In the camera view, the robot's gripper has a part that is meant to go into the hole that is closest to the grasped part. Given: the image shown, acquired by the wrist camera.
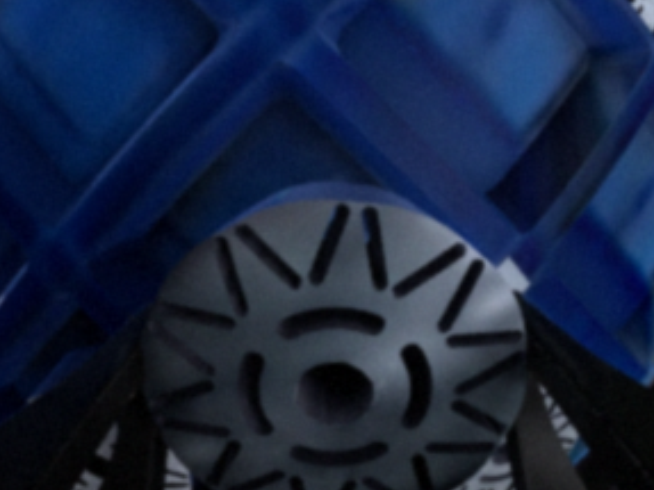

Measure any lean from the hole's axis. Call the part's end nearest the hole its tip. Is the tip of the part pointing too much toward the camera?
No

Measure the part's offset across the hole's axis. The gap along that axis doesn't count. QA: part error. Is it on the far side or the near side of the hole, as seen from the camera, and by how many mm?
Far side, 2.4 mm

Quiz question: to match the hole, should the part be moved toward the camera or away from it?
Toward it

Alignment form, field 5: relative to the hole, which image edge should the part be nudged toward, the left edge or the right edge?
Left edge

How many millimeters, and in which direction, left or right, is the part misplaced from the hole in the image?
9.5 mm, right

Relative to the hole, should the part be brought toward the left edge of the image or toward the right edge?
It should be brought toward the left edge.

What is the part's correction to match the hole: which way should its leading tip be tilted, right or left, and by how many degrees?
Left, 5.8 degrees

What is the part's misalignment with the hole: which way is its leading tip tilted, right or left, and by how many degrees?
Right, 5.8 degrees
